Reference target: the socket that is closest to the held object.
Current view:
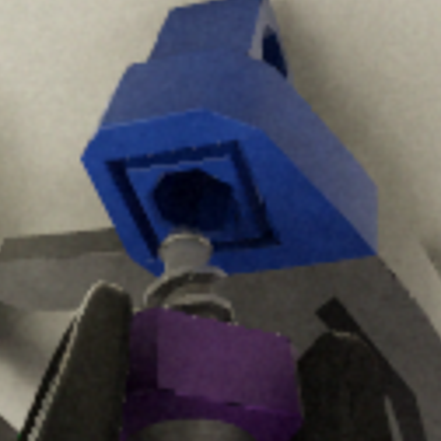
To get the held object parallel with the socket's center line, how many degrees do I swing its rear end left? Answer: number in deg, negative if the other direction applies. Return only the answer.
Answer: 11

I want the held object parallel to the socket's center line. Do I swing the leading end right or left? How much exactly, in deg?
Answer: 11° right

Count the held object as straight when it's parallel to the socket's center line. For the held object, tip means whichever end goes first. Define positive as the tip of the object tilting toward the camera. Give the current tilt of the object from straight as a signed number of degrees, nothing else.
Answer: -4

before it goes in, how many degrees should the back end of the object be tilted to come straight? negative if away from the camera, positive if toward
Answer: -4°

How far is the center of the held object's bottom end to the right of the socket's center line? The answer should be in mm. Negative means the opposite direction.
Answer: 0

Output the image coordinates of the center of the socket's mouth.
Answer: [194, 205]

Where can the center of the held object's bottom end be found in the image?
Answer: [185, 238]

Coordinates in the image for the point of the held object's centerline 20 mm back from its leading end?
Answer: [187, 353]

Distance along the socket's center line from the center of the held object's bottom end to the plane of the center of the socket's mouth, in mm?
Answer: 7 mm

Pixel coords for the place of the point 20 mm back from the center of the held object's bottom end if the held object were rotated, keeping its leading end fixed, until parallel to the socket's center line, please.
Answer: [154, 353]

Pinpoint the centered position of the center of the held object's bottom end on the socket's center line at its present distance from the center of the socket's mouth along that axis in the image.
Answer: [185, 239]

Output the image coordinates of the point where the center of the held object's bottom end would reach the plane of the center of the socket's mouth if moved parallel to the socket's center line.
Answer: [193, 204]
